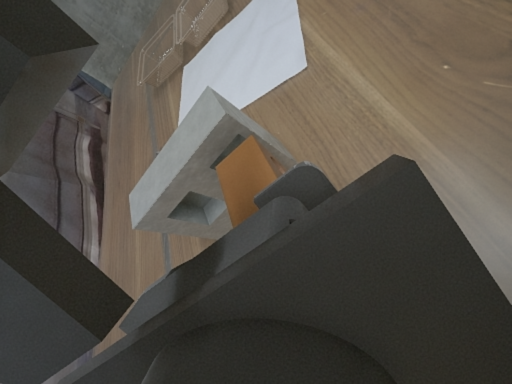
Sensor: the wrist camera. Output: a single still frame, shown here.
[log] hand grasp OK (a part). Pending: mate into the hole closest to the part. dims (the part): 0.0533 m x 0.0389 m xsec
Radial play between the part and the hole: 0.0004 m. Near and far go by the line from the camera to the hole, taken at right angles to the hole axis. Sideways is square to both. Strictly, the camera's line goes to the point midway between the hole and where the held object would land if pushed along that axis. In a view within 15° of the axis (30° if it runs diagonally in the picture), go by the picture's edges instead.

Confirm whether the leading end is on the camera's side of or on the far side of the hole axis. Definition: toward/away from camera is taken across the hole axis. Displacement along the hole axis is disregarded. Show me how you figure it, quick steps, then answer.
Leading end at (253, 168), hole at (244, 162)
Gap along the axis ≈ 20.4 mm
Pushed straight in, it lands at (244, 153)
Its miss has a component of 7.3 px towards the camera
Scale that way ≈ 0.78 px/mm
Offset = 7.3 / 0.78 = 9.4 mm
=> Camera's side
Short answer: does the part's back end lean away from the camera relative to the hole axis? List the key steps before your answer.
If it were straight, the part would be seen about 49° from end-on
It's seen about 41° from end-on
Its back end leans 49 - 41 = 8° towards the camera, so its leading end points away from the camera
=> No
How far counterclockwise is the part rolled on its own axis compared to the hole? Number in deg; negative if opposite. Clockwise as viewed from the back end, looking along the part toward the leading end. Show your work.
Across its leading end, its midline runs from (236, 182) to (270, 153)
Matched to the hole, that would run from (238, 183) to (269, 151)
So it's rolled about 7° clockwise
=> -7
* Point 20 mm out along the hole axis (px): (253, 176)
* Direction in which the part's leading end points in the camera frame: [-0.30, -0.66, 0.69]
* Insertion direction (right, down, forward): [-0.41, -0.70, 0.58]
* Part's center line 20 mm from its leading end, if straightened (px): (263, 184)
